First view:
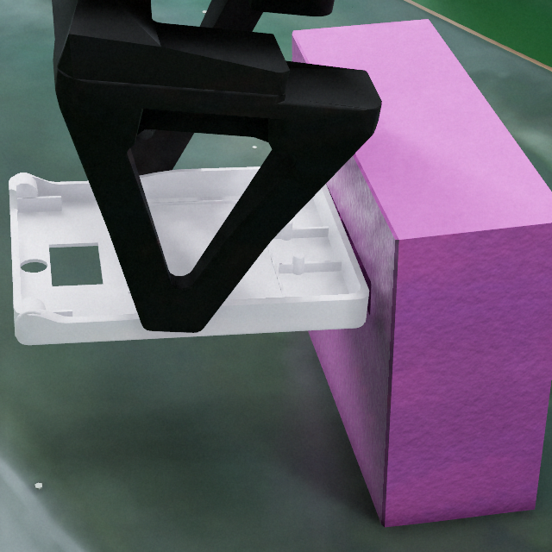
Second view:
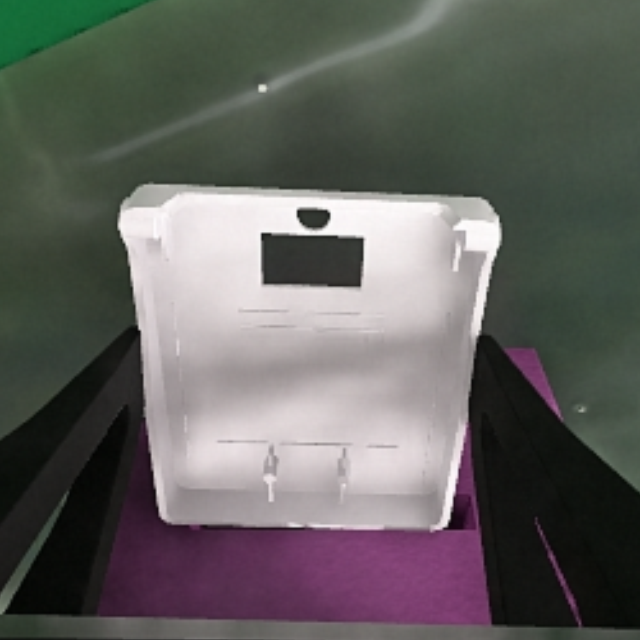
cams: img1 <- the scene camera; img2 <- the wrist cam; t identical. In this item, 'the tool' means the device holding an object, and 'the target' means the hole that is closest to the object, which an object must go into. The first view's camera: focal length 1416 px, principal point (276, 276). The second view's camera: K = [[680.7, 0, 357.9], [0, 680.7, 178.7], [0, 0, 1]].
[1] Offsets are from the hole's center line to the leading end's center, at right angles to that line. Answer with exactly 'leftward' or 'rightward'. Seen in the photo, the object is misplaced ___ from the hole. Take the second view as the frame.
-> leftward
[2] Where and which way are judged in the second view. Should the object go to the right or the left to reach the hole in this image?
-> The right
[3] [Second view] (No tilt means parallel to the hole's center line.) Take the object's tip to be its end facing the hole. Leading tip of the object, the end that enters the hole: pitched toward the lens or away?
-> Away
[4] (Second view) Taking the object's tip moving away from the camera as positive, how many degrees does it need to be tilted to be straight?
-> -4°
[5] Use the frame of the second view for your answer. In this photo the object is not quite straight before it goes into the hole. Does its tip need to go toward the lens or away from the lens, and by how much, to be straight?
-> Toward the lens, 4°
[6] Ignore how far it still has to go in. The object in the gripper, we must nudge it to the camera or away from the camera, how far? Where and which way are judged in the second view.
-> Away from the camera, 0.7 mm.
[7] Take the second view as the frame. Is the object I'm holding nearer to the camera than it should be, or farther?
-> It's nearer than it should be.
